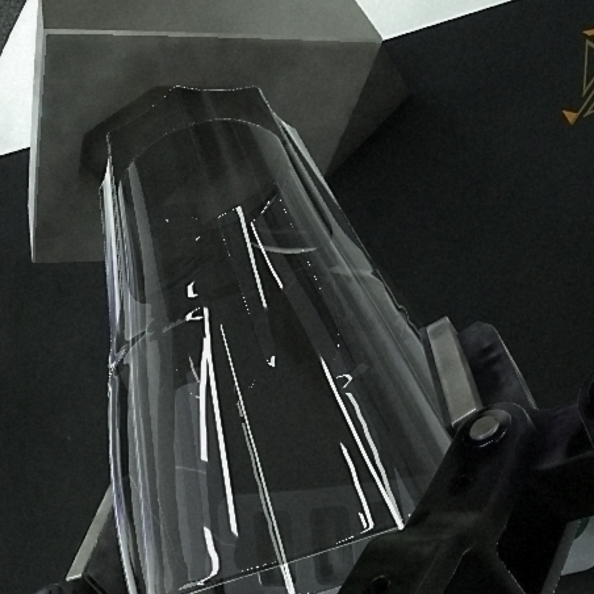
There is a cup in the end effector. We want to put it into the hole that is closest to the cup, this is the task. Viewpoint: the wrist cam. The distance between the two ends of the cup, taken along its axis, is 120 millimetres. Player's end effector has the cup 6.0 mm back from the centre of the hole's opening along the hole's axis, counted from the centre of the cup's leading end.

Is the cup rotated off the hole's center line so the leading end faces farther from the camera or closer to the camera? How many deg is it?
0°
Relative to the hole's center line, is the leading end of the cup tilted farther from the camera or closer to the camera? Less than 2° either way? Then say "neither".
neither
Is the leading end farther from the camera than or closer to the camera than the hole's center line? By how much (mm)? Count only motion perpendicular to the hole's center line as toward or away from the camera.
7 mm closer
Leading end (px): (197, 158)
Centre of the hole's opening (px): (180, 164)
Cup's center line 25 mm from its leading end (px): (217, 223)
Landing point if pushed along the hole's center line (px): (192, 144)
